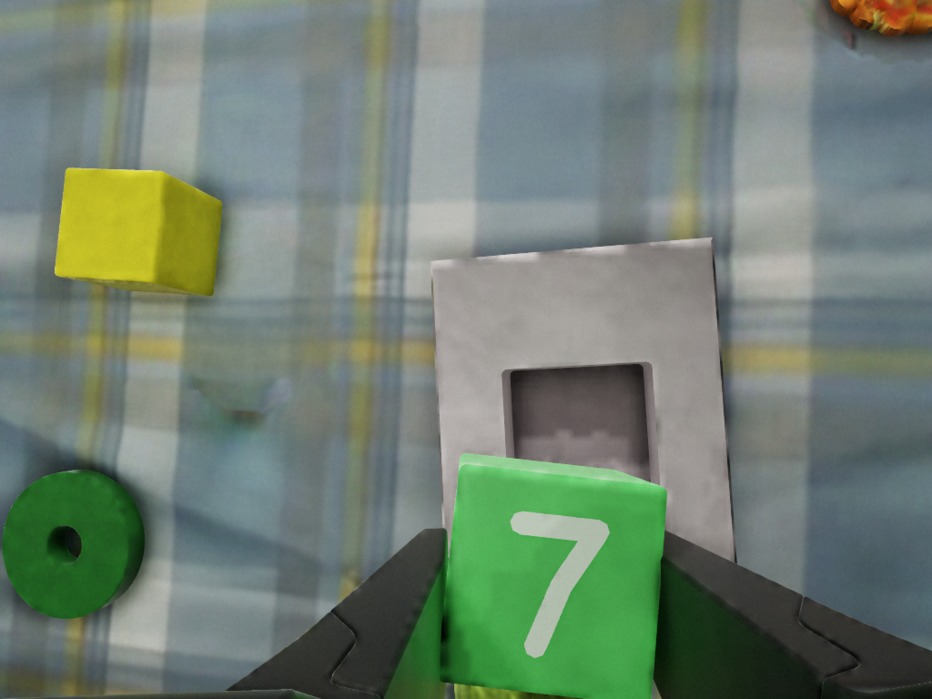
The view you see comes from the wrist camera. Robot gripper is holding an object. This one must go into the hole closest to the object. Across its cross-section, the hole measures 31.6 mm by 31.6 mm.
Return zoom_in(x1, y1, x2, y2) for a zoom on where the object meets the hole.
zoom_in(250, 149, 800, 699)
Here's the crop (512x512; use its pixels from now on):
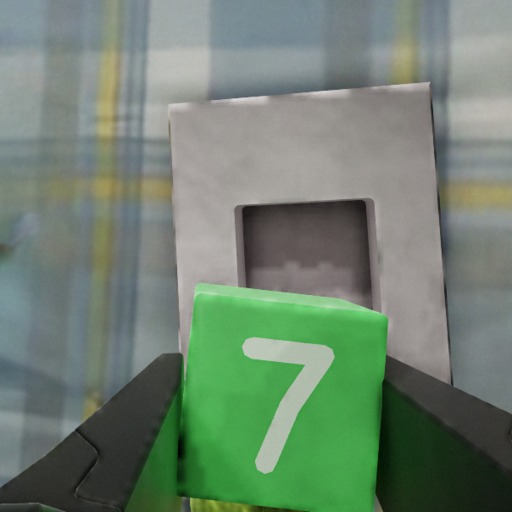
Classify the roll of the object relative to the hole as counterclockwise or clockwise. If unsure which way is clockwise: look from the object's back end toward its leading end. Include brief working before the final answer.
Across its leading end, its midline runs from [187, 357] to [336, 374]
Matched to the hole, that would run from [187, 369] to [336, 362]
So it's rolled about 9° clockwise
So: Clockwise
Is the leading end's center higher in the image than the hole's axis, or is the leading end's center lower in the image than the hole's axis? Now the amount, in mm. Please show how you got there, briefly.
Leading end at [262, 365], hole at [306, 270]
Gap along the axis ≈ 17.2 mm
Pushed straight in, it lands at [267, 347]
Its miss has a component of 77.1 px down in the image
Scale that way ≈ 4.43 px/mm
Offset = 77.1 / 4.43 = 17.4 mm
So: 17.4 mm lower
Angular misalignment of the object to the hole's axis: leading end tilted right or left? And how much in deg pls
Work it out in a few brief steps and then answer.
Leading end at [262, 365]
30 mm back along its center line: [283, 405]
If it were straight, that would be at [248, 415]
The difference has a component of 34.7 px right
At about 6.72 px/mm, that's 34.7 / 6.72 = 5.2 mm
Its back end leans asin(5.2 / 30) = 10° that way, so its leading end points left
So: 10° left
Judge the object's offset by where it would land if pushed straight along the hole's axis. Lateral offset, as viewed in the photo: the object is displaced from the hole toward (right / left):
Left
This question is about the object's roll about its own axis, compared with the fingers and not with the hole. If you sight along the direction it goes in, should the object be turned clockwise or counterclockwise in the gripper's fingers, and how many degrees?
Counterclockwise, 8 degrees
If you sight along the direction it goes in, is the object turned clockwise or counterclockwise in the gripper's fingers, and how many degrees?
Clockwise, 8 degrees
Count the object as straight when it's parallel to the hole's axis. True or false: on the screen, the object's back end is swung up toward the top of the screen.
True
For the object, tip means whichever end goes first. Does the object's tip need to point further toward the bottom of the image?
No
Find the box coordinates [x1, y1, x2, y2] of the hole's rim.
[233, 197, 383, 342]
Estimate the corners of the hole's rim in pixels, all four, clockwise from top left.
[233, 205], [374, 197], [383, 340], [241, 342]
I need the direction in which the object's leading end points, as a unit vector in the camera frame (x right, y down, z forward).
[0.00, 0.10, 0.99]
